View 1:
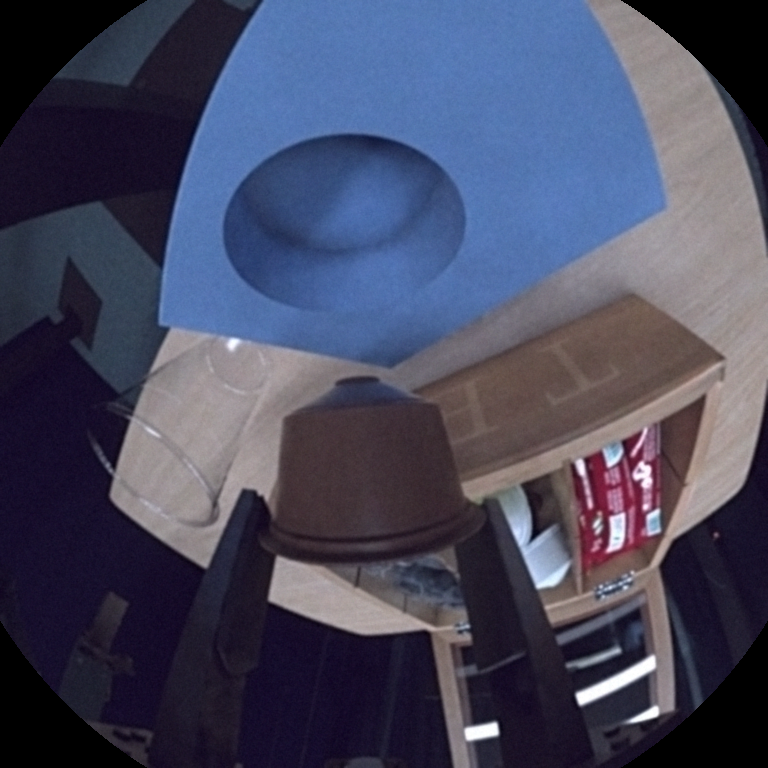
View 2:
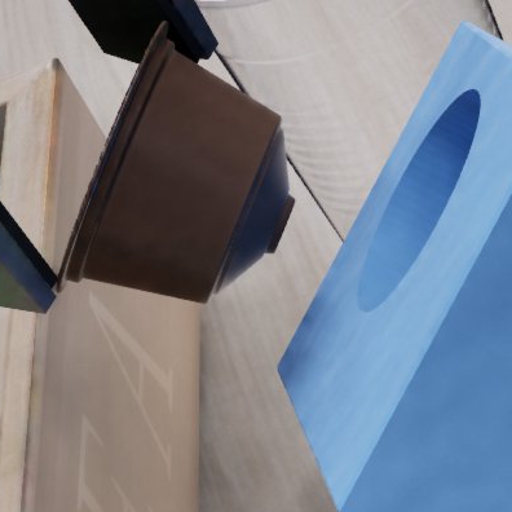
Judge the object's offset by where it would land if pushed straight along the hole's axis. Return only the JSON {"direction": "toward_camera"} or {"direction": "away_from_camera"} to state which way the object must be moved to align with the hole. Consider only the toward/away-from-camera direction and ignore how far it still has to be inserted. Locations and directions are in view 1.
{"direction": "toward_camera"}
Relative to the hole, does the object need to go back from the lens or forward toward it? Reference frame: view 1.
Forward toward the lens, 31 mm.
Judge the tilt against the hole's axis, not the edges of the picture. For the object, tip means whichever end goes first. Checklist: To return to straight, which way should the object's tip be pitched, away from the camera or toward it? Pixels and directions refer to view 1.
The tip should be pitched 11° away from the camera.
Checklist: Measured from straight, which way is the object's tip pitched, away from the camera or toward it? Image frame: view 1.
The tip is pitched 11° toward the camera.
